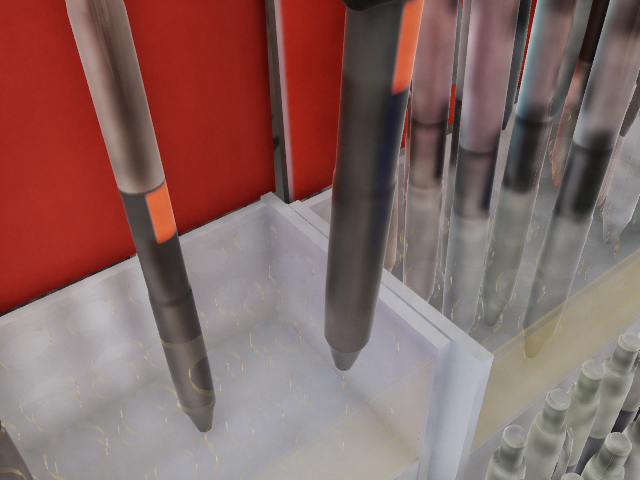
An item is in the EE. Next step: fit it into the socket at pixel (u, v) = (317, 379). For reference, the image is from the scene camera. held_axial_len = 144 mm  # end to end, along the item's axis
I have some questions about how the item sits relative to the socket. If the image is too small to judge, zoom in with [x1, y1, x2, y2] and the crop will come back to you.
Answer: [250, 270, 440, 460]
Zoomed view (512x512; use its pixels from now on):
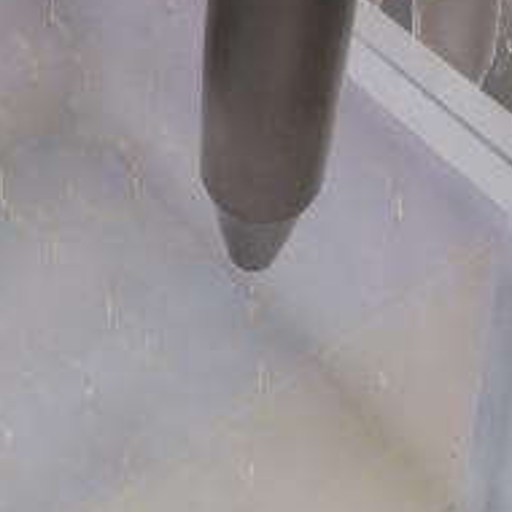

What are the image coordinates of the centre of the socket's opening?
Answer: [181, 295]

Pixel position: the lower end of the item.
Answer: [251, 259]

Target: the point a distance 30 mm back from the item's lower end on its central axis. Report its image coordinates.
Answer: [277, 36]

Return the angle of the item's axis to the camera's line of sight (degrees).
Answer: 32 degrees

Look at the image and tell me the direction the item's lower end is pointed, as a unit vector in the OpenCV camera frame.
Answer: [-0.04, 0.69, 0.72]

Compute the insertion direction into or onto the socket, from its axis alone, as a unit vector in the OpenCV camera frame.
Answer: [0.01, 0.75, 0.66]

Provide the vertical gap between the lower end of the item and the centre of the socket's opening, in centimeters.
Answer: 0.34 cm

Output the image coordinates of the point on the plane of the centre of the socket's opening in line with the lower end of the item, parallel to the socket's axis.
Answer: [251, 283]

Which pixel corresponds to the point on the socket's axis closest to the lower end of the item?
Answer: [180, 271]

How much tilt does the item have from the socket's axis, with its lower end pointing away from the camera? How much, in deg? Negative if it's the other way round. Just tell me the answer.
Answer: 5

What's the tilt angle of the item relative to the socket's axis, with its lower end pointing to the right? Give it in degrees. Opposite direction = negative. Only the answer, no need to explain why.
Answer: -3

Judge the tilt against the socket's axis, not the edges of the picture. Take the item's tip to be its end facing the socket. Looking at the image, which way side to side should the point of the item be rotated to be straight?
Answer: Right

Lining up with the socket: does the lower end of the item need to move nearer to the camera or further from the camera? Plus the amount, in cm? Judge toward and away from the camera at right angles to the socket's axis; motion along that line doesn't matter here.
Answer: nearer, 0.13 cm
